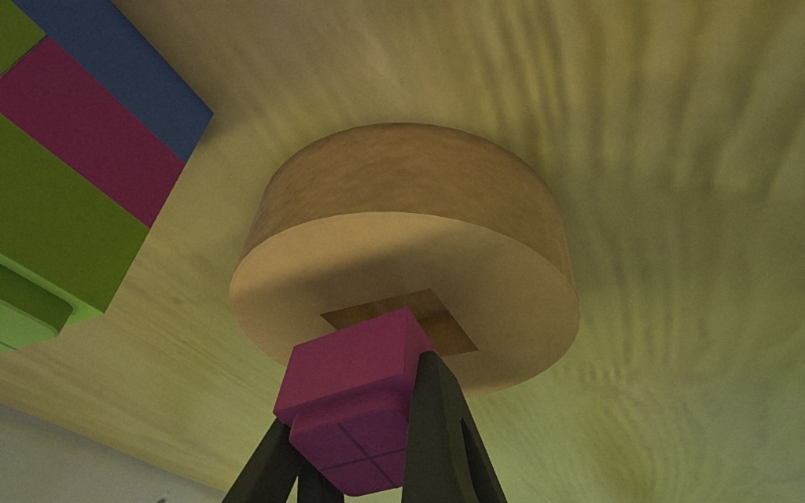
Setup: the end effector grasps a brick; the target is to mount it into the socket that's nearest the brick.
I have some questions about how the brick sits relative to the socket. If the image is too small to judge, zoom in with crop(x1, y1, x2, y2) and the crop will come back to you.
crop(260, 170, 590, 500)
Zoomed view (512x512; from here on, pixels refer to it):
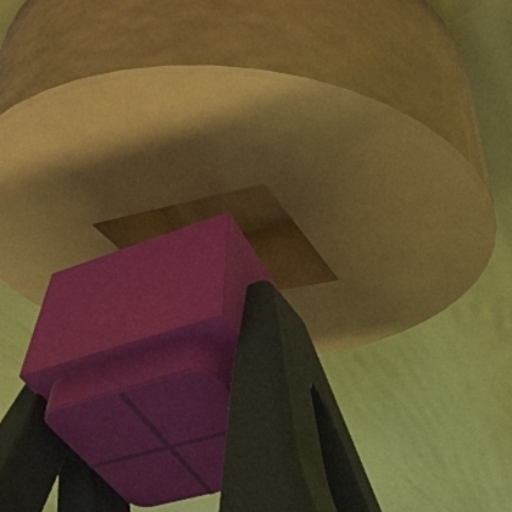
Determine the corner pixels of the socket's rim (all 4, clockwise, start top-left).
(91, 224), (264, 183), (339, 280), (184, 306)
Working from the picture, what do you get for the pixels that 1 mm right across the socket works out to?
5.7
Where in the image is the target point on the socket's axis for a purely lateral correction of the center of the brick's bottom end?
(214, 318)
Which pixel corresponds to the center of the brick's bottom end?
(185, 309)
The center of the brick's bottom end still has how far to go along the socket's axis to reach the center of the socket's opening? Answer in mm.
12 mm
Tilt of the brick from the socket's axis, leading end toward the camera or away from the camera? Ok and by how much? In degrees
away, 15°
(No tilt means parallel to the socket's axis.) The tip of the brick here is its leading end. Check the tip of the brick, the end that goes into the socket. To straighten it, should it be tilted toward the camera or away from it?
Toward the camera
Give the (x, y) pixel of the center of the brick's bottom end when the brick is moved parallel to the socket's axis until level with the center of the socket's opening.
(192, 243)
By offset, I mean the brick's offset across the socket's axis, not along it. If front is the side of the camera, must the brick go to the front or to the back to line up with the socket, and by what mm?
To the back, 2 mm.
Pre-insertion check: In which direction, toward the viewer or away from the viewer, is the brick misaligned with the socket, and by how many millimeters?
Toward the viewer, 2 mm
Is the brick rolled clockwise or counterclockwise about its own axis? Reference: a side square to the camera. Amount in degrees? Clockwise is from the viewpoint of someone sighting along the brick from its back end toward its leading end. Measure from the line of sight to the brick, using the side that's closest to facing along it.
counterclockwise, 33°
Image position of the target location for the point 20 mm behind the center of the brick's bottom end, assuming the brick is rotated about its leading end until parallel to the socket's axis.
(171, 435)
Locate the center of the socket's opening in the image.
(219, 253)
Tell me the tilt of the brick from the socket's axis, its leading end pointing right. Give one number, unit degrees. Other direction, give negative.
0
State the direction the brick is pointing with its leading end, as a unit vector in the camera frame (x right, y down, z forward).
[0.05, -0.57, 0.82]
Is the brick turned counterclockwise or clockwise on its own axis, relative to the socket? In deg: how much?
0°
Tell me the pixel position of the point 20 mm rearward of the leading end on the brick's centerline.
(172, 418)
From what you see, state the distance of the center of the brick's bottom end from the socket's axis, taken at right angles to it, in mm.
5 mm
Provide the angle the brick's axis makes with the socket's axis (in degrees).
15°
